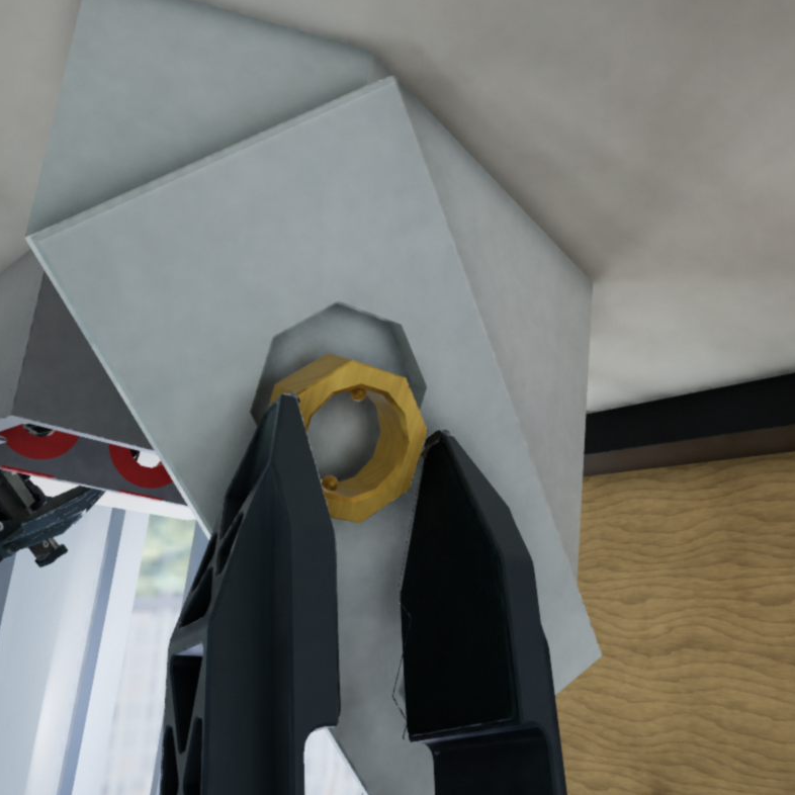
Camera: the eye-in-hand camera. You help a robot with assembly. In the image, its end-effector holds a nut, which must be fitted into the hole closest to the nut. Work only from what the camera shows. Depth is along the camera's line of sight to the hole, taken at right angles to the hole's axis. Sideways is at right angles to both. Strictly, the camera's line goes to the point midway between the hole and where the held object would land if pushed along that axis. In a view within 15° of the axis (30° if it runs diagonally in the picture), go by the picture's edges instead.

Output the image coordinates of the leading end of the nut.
[331, 432]

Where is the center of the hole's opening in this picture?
[343, 398]

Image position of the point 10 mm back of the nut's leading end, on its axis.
[357, 444]

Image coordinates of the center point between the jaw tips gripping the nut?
[346, 421]

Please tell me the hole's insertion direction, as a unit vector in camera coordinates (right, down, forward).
[-0.49, -0.22, 0.84]

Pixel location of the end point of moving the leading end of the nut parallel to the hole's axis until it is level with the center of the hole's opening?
[328, 430]

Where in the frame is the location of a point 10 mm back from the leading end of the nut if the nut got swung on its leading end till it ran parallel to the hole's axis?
[355, 444]

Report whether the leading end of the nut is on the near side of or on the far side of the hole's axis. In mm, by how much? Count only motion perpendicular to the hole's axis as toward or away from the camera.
0 mm

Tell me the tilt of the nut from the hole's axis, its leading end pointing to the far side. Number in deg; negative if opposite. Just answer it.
-2

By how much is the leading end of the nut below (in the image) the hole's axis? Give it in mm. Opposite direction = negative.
+7

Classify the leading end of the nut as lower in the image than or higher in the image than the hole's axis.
Lower
